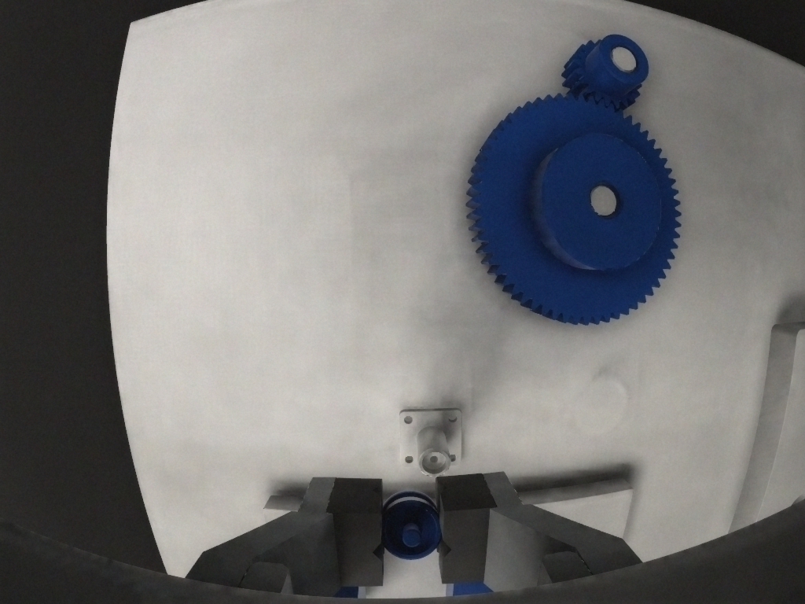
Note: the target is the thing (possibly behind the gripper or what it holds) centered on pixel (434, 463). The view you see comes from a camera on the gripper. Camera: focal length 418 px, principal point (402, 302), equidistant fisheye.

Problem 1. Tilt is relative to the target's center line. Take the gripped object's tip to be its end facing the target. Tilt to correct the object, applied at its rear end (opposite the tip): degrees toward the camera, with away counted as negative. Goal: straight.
-24°
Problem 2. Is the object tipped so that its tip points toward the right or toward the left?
Its tip points toward the left.
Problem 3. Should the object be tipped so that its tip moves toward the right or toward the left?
Its tip should move toward the right.
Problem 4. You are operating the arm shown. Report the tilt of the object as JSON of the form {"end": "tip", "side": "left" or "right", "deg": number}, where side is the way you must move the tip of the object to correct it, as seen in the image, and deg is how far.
{"end": "tip", "side": "right", "deg": 3}
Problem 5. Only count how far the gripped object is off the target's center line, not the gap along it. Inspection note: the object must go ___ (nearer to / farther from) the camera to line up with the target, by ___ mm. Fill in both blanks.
Nearer to, 7.7 mm
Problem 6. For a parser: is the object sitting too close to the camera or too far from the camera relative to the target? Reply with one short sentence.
It is too far from the camera.
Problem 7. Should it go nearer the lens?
Yes
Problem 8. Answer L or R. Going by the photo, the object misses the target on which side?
L
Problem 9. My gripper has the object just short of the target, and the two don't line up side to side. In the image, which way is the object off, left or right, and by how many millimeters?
Left, 7.1 mm
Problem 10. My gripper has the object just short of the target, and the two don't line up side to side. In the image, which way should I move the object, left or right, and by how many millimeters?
Right, 7.1 mm
